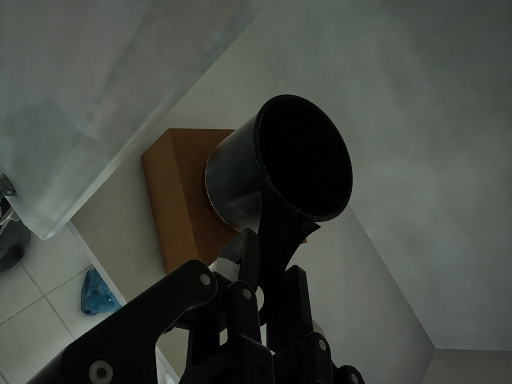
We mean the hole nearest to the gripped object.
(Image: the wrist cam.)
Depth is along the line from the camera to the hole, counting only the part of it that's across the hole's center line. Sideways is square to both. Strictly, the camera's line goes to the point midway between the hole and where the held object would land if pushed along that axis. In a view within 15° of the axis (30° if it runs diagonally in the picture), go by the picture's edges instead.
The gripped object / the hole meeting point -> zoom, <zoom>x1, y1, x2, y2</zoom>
<zoom>130, 70, 390, 330</zoom>
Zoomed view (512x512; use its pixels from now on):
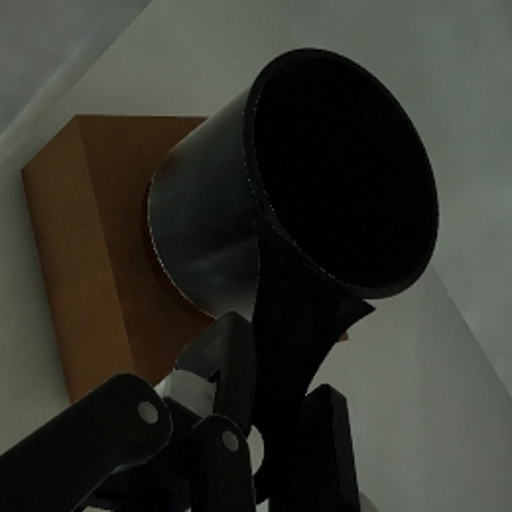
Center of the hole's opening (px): x=223, y=236
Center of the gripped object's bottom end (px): x=232, y=229
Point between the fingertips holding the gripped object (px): x=262, y=373
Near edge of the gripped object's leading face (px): x=159, y=266
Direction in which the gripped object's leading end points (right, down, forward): [-0.59, 0.28, 0.75]
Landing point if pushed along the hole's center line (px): x=193, y=248

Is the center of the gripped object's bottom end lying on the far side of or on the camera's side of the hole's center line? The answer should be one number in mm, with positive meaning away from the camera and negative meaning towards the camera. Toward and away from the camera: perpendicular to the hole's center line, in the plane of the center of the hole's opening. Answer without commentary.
-15.7
